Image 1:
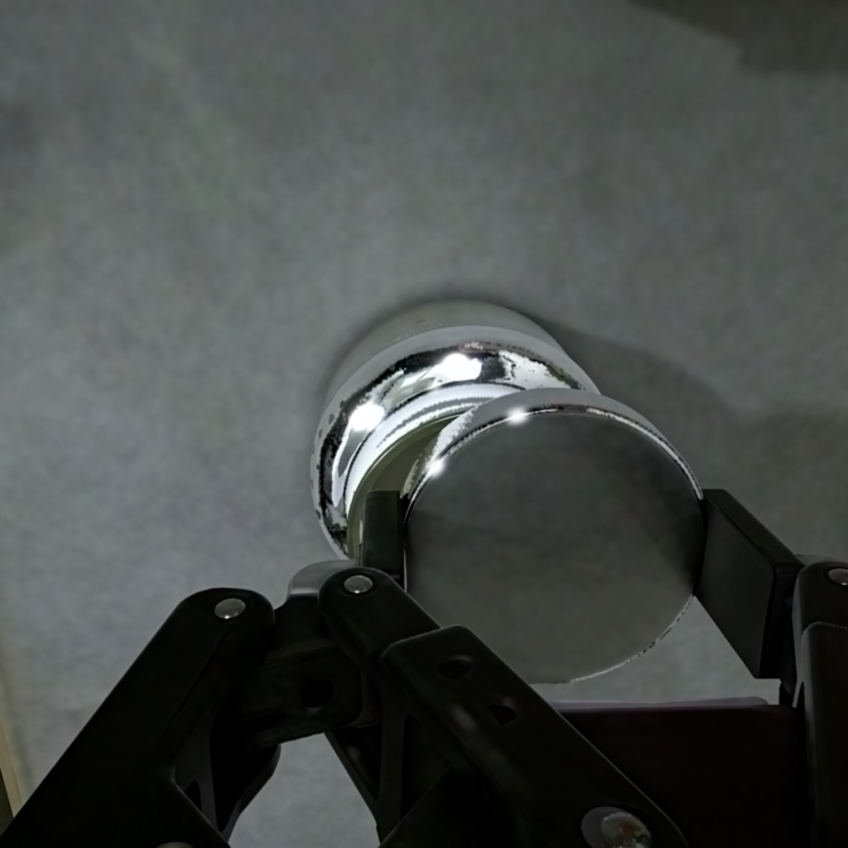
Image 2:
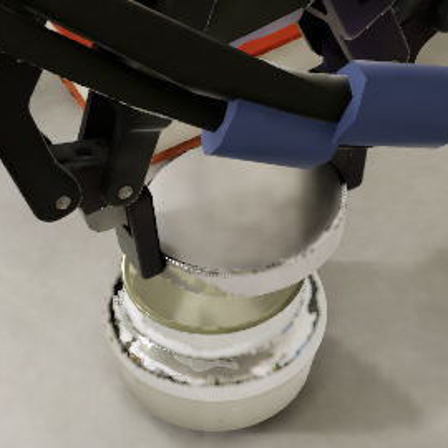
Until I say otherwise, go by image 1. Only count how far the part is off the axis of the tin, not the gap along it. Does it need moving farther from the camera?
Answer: Yes.
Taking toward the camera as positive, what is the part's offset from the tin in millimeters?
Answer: 0.8 mm
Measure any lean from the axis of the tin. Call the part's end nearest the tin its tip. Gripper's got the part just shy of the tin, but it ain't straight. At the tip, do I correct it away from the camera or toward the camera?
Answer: Toward
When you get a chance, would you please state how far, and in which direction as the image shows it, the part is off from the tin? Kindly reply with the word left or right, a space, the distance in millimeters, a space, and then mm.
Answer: right 13.3 mm
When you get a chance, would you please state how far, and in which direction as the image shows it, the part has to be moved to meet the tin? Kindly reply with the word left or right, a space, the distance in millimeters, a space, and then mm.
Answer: left 13.3 mm
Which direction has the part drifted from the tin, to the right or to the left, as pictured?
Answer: It has drifted to the right.
